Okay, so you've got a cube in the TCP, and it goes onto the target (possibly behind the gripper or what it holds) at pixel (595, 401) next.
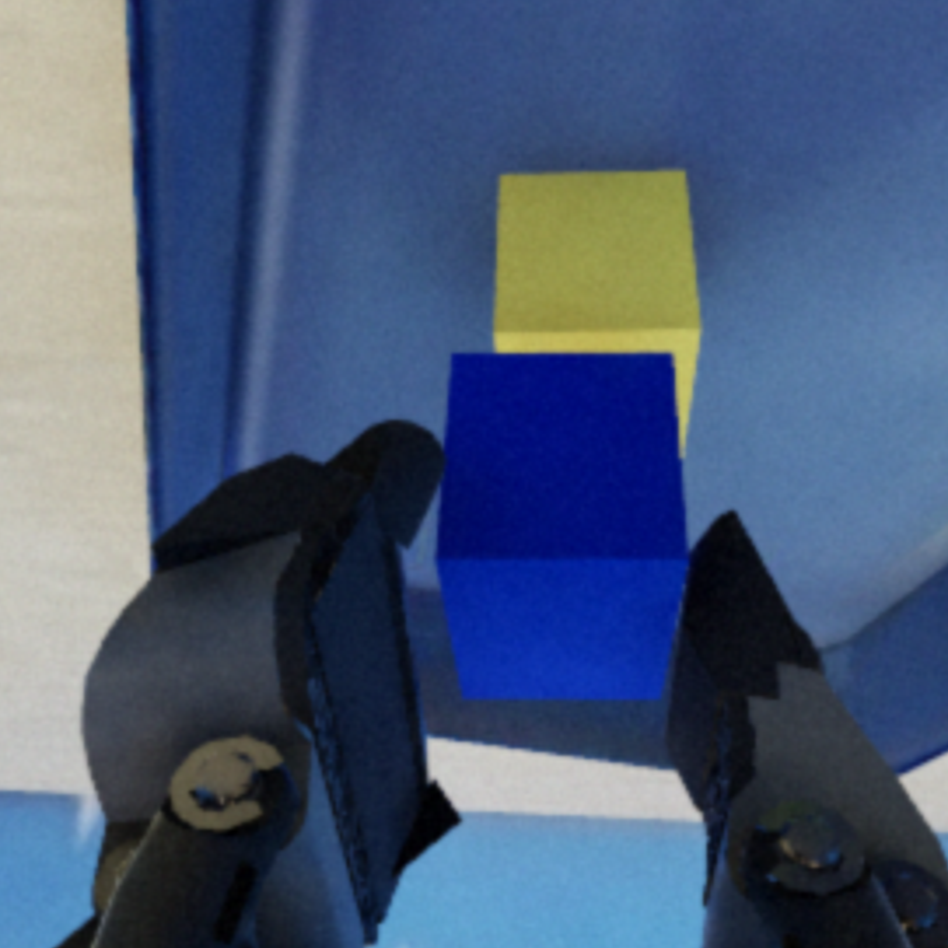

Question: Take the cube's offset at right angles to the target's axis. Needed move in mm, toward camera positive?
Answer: -3.3 mm
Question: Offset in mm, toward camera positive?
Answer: 3.3 mm
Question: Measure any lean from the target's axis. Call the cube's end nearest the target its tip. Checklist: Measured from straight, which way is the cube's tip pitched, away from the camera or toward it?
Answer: The tip is pitched 2° away from the camera.
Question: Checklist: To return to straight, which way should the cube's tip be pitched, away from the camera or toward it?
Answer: The tip should be pitched 2° toward the camera.
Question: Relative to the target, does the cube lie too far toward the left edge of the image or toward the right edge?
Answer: It lies too far toward the left edge.
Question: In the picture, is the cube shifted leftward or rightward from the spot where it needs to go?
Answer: It's shifted leftward.
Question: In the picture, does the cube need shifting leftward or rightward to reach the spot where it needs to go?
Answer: It needs shifting rightward.
